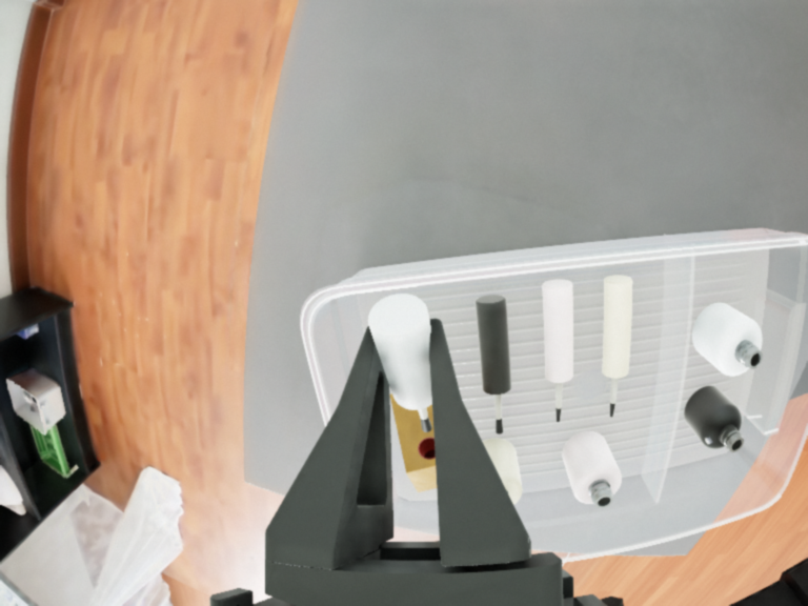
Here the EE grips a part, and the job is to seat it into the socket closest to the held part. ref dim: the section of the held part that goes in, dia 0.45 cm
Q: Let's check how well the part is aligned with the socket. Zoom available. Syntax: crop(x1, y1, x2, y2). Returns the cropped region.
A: crop(380, 380, 490, 490)
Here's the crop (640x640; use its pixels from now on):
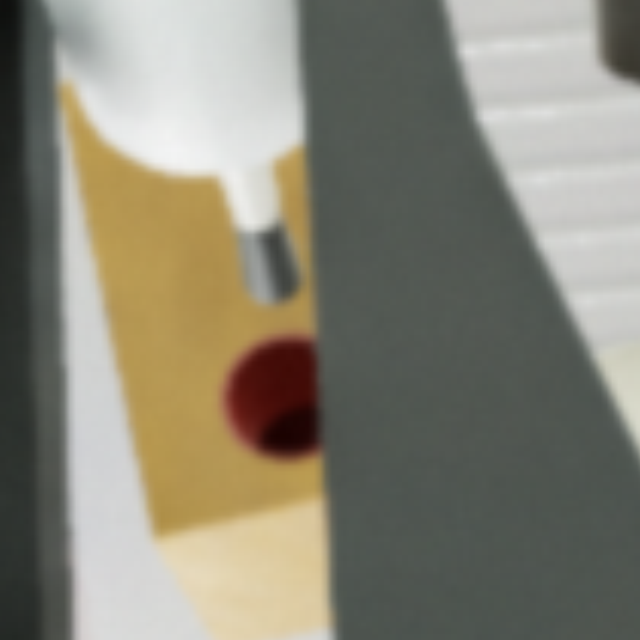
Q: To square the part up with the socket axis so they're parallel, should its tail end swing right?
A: No
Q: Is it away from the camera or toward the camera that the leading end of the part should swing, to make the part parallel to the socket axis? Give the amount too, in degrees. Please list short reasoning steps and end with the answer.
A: If it were straight, the part would be seen about 25° from end-on
It's seen about 30° from end-on
Its tail end leans 30 - 25 = 5° away from the camera, so its leading end points toward the camera
=> 5° away
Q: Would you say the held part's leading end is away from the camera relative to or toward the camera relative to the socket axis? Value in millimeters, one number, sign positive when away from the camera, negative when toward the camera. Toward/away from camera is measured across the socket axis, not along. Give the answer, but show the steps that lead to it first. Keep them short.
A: Leading end at x=274, y=279, socket at x=289, y=396
Gap along the axis ≈ 17.5 mm
Pushed straight in, it lands at x=301, y=363
Its miss has a component of 27.5 px away from the camera
Scale that way ≈ 11.16 px/mm
Offset = 27.5 / 11.16 = 2.5 mm
=> 2.5
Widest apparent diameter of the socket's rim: 127 px
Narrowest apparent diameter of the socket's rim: 115 px
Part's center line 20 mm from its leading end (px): x=237, y=141
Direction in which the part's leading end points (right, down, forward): [0.17, 0.71, 0.68]
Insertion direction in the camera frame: [0.18, 0.65, 0.74]
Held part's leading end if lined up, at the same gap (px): x=261, y=315
